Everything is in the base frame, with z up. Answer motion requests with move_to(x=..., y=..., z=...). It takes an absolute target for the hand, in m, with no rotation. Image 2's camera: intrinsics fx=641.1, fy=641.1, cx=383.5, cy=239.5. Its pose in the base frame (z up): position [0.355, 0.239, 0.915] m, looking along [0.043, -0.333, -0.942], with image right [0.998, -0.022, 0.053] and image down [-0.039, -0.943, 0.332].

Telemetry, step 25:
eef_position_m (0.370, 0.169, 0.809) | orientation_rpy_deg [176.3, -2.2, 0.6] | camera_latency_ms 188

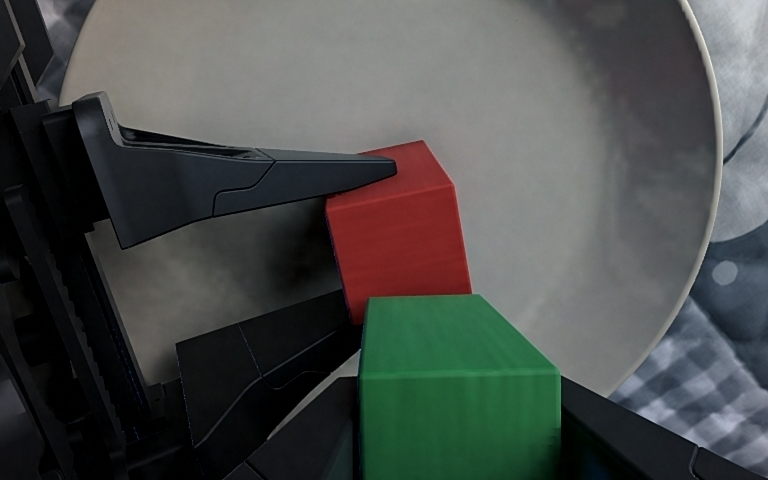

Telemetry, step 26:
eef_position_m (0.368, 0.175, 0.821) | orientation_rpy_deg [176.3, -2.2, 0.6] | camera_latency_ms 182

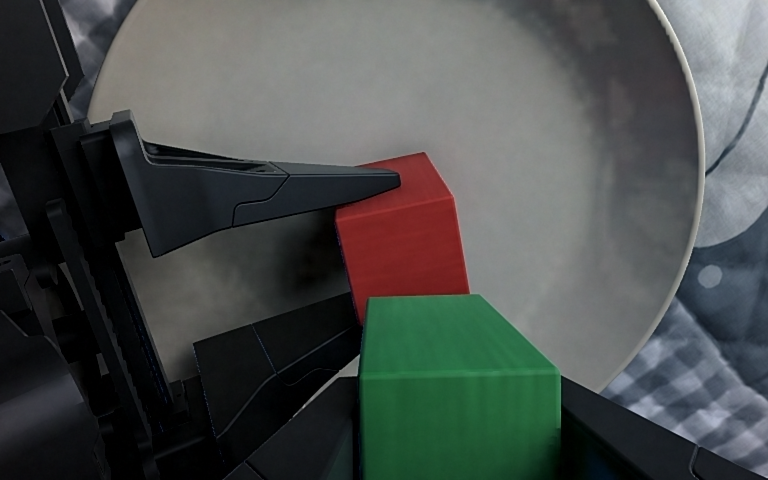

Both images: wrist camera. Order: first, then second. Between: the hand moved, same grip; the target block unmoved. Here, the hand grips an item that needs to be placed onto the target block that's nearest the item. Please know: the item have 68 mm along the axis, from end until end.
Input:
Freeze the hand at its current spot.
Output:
move_to(x=0.368, y=0.175, z=0.821)
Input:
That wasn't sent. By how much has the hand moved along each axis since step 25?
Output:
(-0.002, 0.006, 0.012)
